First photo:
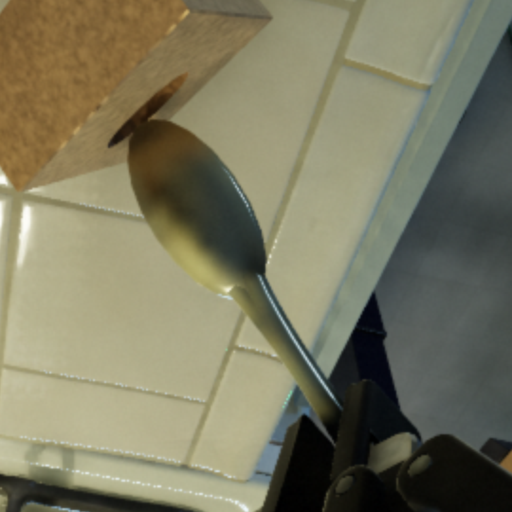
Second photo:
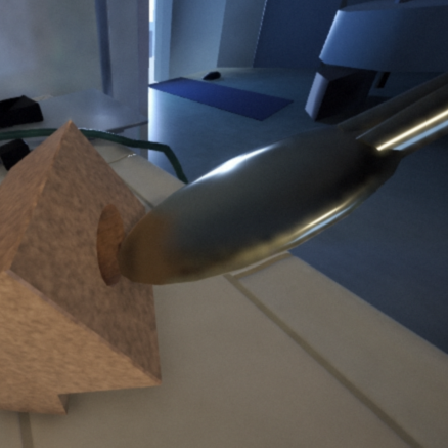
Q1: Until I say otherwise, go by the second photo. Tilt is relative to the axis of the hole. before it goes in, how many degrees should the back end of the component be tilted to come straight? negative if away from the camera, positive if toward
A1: -4°

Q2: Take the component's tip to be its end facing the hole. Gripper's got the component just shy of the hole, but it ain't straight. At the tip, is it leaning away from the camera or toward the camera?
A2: Away

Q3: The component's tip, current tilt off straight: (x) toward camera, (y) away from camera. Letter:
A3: y

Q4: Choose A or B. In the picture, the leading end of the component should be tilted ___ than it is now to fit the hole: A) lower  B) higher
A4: B

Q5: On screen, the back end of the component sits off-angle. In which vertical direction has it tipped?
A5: Up

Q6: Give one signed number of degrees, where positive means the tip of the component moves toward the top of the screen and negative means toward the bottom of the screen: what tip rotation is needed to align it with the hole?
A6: 5

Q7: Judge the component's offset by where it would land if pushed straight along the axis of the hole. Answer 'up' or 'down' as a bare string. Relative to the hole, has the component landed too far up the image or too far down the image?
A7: down

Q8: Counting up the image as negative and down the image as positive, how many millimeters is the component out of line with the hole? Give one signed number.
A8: +7 mm

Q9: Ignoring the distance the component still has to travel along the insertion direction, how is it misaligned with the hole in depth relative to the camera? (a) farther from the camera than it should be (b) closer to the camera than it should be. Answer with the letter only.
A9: b

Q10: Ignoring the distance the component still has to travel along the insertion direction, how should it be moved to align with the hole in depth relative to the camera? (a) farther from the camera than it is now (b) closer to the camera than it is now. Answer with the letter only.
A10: a

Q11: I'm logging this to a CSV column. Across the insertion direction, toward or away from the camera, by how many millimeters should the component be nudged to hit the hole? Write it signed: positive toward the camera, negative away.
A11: -3
